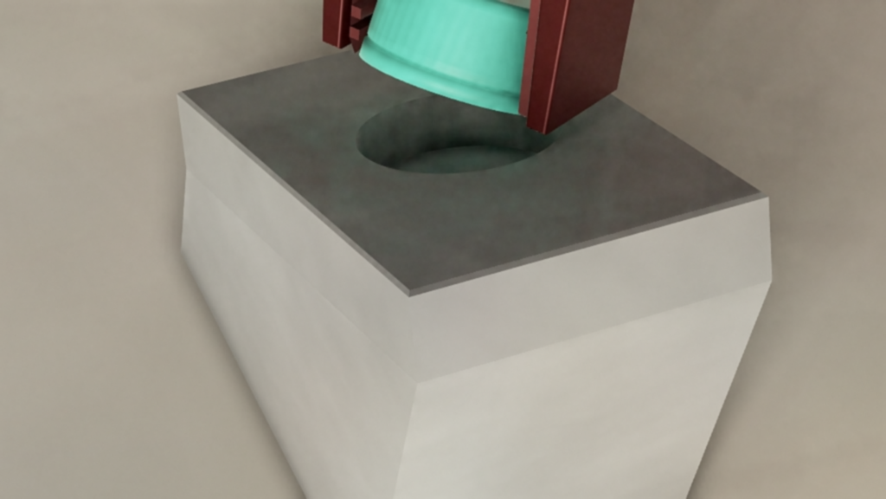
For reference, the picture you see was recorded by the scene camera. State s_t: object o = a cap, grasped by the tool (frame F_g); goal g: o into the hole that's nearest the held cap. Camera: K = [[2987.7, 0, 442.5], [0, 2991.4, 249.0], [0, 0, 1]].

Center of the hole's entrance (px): (459, 131)
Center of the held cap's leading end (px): (453, 82)
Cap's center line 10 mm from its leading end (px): (471, 26)
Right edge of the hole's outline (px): (563, 122)
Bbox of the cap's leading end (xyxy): [359, 50, 546, 116]
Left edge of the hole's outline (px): (355, 140)
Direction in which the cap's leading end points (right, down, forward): [-0.30, 0.93, 0.20]
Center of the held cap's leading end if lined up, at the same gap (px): (454, 81)
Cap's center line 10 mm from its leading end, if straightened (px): (448, 27)
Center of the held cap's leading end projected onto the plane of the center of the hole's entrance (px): (457, 132)
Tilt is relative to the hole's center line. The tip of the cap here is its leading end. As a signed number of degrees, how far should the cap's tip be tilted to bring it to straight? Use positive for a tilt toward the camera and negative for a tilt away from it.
-12.2°
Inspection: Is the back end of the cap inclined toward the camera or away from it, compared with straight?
The back end is inclined 12.2° away from the camera.
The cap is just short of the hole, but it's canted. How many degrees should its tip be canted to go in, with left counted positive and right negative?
-22.3°
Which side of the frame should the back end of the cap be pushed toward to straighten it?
Left
